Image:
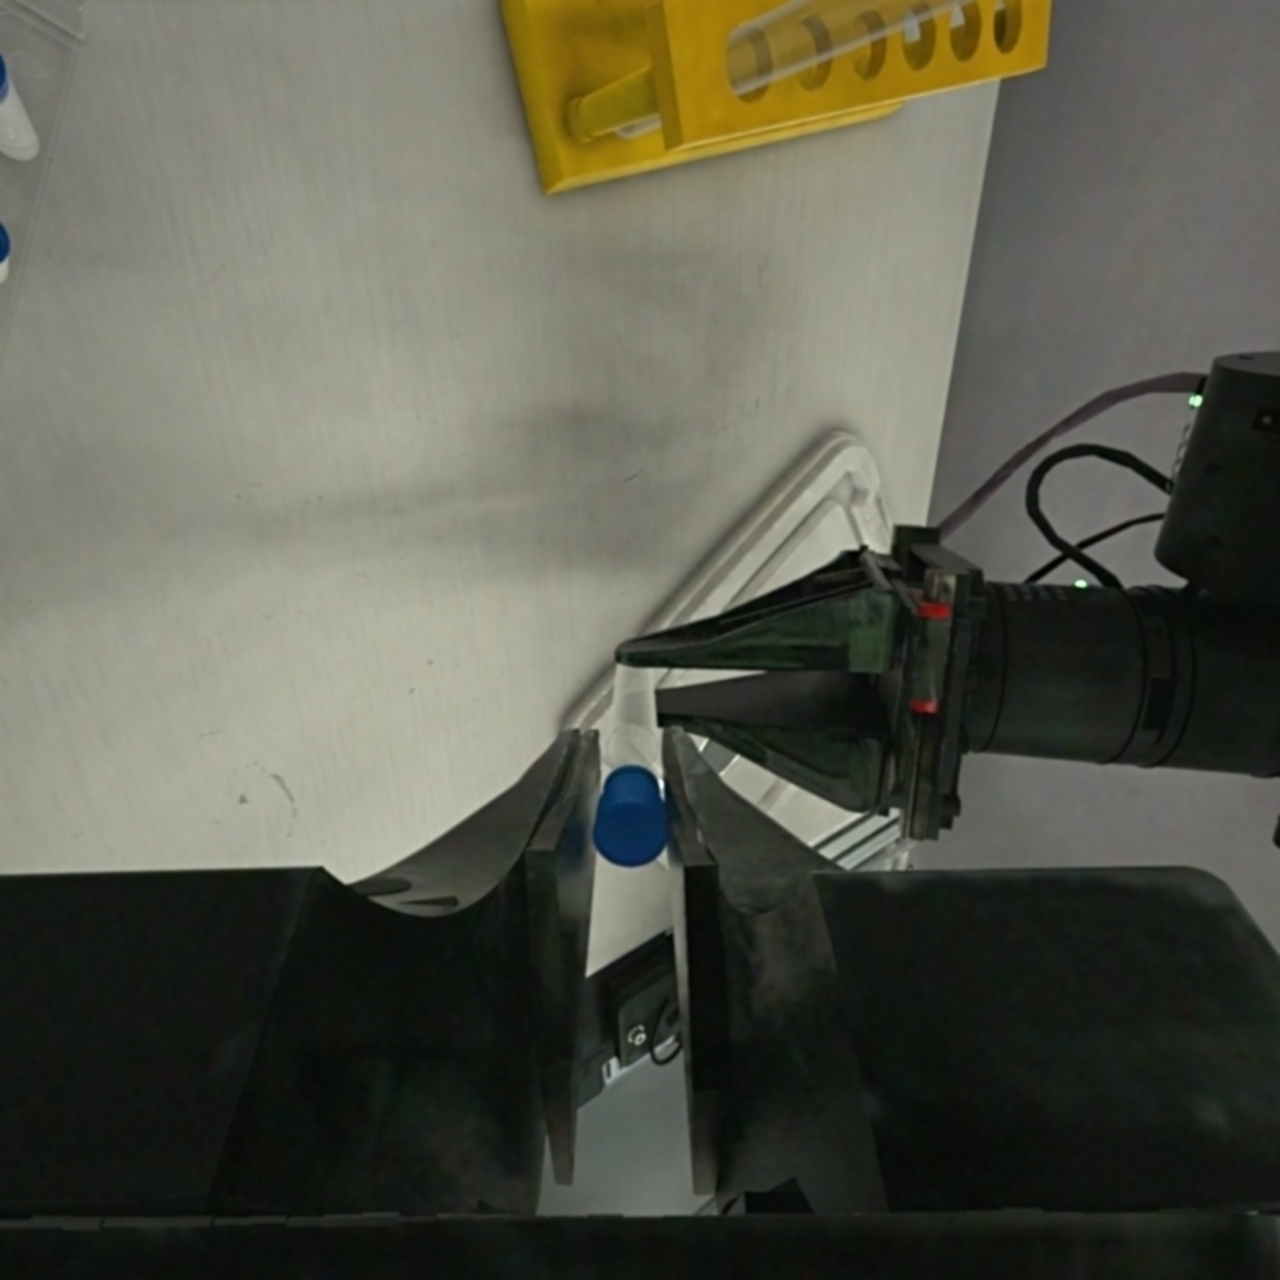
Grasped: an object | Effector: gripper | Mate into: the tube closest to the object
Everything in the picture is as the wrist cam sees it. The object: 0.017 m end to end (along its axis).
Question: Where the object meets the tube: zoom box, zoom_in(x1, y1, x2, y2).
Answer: zoom_in(530, 660, 740, 870)
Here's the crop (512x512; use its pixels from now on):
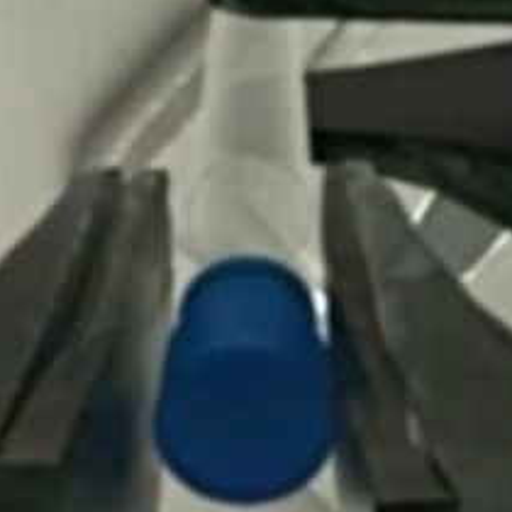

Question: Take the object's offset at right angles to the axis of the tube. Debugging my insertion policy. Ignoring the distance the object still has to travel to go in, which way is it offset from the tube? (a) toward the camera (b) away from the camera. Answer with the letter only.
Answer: a

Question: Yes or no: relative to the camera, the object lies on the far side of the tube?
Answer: No

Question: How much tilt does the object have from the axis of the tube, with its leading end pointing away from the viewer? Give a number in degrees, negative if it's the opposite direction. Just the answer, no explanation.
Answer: -3.1

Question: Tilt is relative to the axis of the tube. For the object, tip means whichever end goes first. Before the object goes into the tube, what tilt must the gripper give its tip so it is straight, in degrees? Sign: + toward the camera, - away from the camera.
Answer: -3.1°

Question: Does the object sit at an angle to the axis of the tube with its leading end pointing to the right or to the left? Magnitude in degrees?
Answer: 0.4 degrees right

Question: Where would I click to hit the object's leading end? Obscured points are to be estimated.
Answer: (248,308)

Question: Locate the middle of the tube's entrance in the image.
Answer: (250,215)

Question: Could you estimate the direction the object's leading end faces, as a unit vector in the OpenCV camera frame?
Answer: [0.01, -0.30, 0.95]

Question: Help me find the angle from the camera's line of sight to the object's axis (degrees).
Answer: 29.2

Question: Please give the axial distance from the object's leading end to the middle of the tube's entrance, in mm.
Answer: 29.3

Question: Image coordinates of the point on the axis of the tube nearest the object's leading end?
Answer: (247,361)

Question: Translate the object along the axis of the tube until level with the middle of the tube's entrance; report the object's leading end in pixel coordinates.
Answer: (251,170)

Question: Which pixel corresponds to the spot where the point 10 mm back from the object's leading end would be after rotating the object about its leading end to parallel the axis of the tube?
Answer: (247,370)
